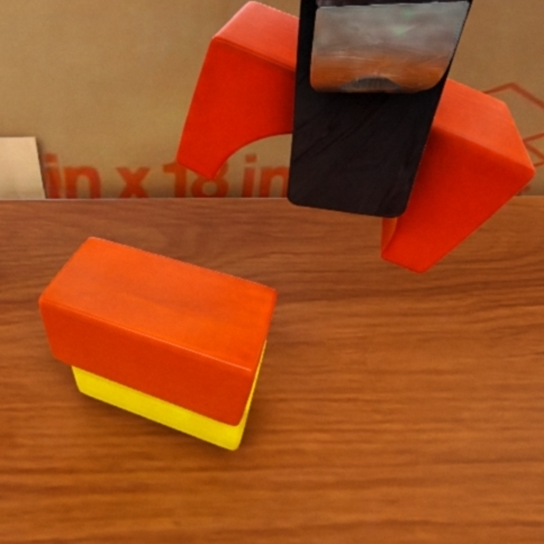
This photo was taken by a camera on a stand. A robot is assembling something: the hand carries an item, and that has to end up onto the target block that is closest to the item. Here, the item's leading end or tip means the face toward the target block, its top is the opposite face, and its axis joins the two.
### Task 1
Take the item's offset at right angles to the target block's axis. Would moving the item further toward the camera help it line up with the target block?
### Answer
Yes
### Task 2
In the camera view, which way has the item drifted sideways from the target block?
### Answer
To the right
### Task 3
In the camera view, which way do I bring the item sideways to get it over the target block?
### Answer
To the left
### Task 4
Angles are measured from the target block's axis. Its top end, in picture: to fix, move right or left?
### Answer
left
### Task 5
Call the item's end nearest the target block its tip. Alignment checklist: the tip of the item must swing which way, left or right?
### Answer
right
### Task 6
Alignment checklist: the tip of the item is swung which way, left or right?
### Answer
left
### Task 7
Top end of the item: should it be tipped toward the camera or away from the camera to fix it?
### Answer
away
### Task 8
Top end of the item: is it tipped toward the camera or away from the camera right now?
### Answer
toward
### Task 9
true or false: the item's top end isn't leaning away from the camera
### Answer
true
